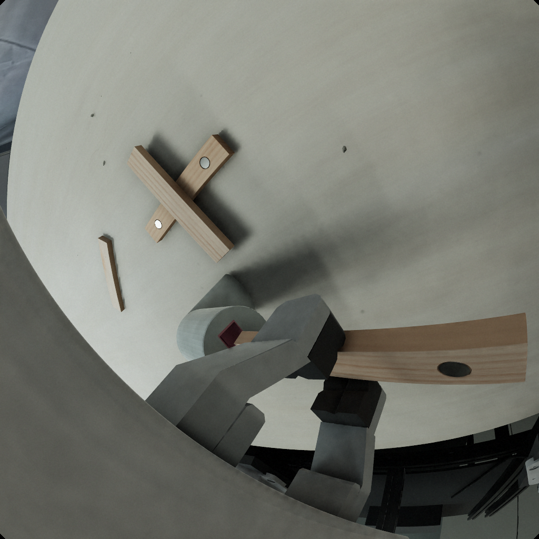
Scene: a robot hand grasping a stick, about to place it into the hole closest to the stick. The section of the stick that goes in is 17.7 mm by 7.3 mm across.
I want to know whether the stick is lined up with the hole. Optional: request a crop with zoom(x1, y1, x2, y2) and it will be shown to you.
zoom(190, 280, 290, 380)
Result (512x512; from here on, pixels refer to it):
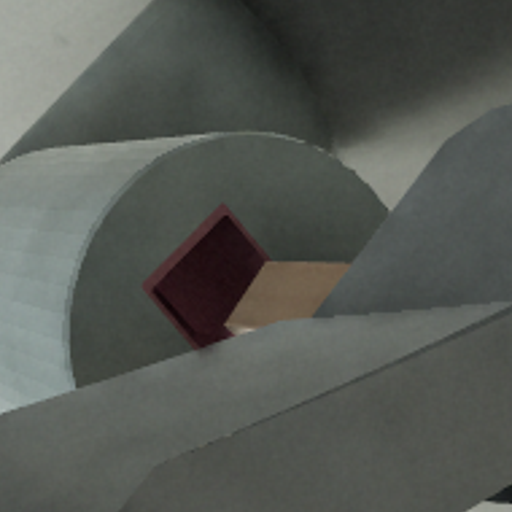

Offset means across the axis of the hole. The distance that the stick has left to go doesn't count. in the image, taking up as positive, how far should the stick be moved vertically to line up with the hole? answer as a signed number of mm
+1 mm

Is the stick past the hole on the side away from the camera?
Yes

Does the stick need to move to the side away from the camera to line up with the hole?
No

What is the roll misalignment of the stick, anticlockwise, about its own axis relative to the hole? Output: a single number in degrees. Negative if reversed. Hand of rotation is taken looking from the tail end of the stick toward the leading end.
9

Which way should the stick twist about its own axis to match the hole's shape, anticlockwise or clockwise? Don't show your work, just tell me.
clockwise

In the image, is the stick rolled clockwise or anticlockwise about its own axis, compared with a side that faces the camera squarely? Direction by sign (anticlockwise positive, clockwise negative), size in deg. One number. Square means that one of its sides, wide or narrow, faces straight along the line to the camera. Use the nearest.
-29

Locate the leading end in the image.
(311, 348)

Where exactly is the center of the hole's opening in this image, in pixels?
(257, 331)

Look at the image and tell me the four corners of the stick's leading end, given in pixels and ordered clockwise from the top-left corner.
(264, 260), (395, 369), (357, 432), (221, 325)

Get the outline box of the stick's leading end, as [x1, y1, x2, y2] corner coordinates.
[221, 260, 395, 432]

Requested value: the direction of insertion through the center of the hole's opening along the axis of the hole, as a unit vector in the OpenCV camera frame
[-0.55, 0.16, 0.82]

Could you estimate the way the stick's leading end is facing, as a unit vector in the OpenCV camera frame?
[-0.58, 0.19, 0.79]

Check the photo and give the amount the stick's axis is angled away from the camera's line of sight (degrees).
31 deg

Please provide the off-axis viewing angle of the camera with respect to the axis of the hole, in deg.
28 deg

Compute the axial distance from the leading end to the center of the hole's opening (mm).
8 mm

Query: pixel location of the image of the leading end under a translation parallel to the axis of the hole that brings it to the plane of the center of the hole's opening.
(271, 340)

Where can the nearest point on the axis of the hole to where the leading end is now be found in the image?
(296, 338)
